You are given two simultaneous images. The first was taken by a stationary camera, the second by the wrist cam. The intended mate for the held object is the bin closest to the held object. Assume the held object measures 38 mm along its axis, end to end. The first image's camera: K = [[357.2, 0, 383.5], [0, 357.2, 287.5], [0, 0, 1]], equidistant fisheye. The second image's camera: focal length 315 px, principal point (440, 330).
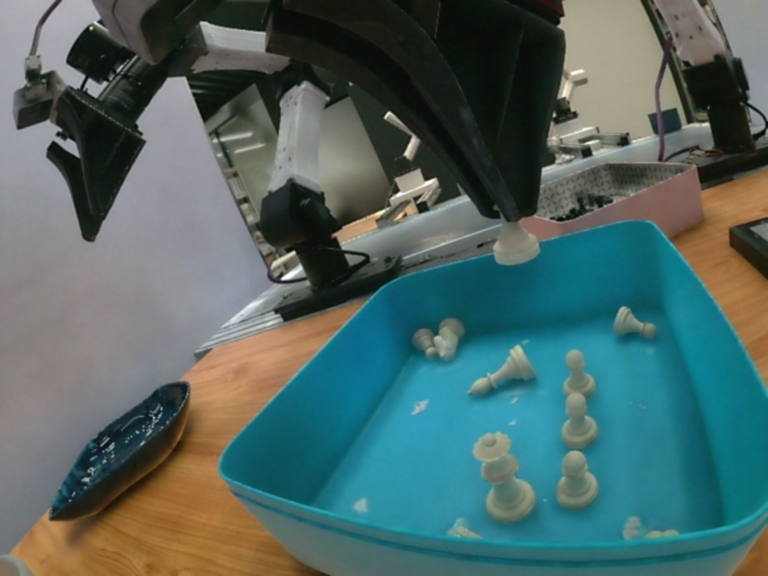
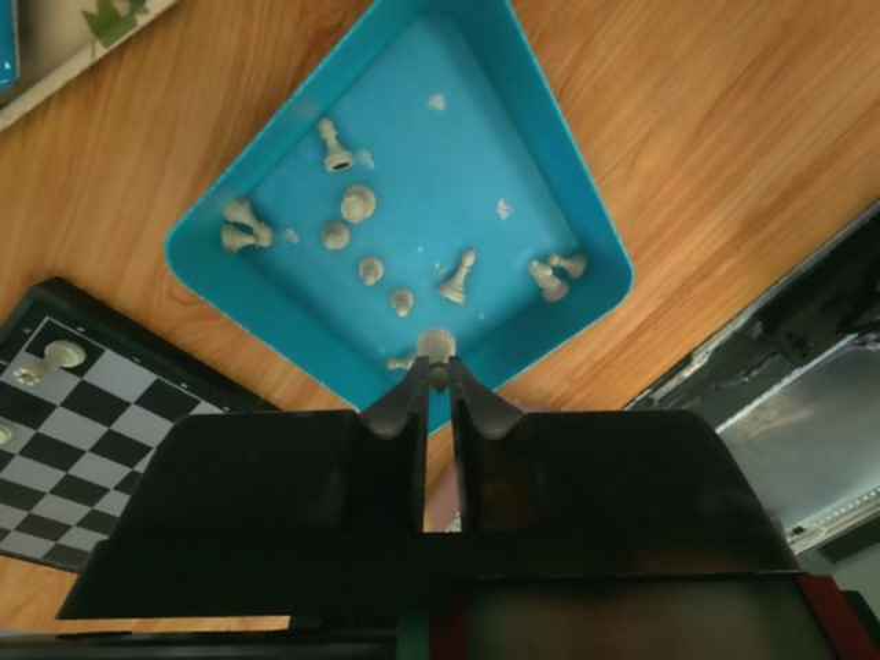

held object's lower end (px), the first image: (517, 255)
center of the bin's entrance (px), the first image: (480, 327)
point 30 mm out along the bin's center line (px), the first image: (455, 260)
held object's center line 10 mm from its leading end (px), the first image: (512, 233)
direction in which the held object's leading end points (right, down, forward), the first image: [0.35, 0.88, 0.33]
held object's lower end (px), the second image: (435, 343)
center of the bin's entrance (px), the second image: (427, 275)
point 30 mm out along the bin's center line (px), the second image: (433, 297)
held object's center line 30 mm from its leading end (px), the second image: (439, 380)
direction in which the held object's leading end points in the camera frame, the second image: [-0.06, -0.50, 0.86]
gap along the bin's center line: 17 mm
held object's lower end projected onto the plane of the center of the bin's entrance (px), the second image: (432, 328)
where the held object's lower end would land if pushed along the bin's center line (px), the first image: (528, 289)
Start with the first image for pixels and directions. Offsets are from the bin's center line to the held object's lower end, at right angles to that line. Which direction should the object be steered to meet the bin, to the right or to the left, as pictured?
It should be steered to the left.
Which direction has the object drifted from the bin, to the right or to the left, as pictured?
It has drifted to the right.
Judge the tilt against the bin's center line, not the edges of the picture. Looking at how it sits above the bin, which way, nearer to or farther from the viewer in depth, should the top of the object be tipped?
Away from the viewer
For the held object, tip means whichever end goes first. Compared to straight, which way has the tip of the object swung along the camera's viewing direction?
Away from the camera
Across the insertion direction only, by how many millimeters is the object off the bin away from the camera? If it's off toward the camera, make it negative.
+20 mm
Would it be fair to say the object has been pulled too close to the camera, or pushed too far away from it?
pushed
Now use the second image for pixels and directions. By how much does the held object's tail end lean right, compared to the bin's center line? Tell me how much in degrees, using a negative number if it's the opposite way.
-4
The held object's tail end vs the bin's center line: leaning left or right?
left
